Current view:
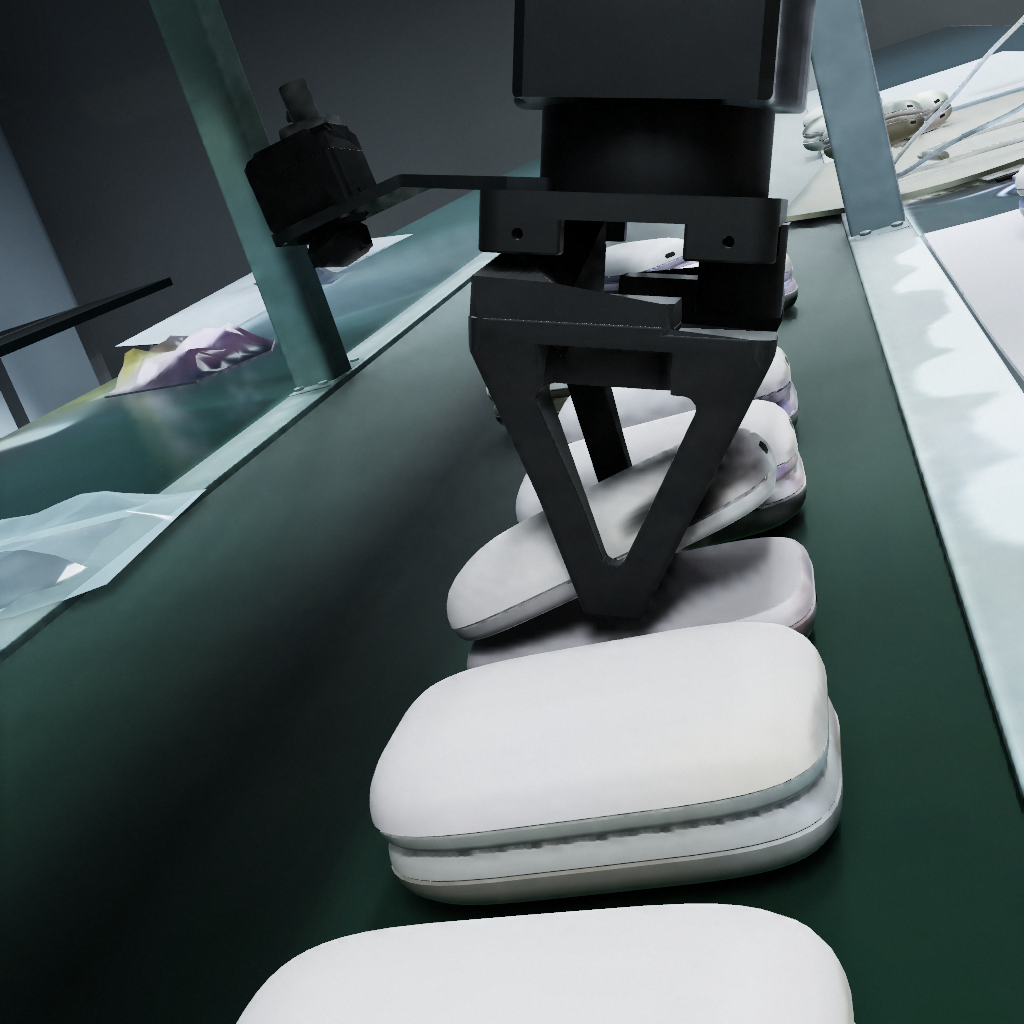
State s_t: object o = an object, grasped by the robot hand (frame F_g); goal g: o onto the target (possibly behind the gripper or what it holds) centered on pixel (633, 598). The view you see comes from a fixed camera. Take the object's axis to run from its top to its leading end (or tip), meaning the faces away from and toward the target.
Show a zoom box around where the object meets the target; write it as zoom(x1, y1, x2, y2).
zoom(390, 300, 1010, 920)
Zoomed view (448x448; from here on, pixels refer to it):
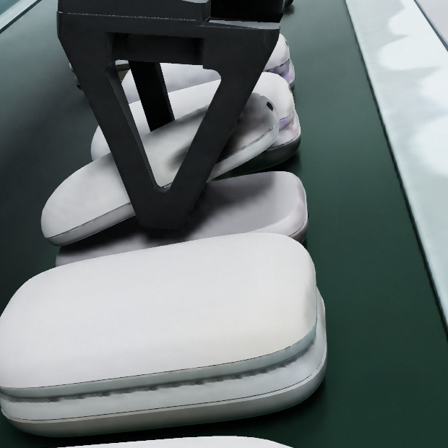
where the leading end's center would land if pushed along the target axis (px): (175, 212)
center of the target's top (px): (176, 215)
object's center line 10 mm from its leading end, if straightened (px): (159, 160)

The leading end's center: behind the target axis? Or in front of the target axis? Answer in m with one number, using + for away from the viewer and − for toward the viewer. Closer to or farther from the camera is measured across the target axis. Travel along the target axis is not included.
0.0027
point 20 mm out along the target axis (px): (161, 168)
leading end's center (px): (166, 184)

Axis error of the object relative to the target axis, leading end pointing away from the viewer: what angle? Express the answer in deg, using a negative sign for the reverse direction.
-10.2

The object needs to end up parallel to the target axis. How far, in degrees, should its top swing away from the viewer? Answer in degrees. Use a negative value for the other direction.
-10.2
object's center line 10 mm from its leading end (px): (154, 161)

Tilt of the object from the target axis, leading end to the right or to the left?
right

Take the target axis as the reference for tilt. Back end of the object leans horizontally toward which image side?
Left
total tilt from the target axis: 15.2°
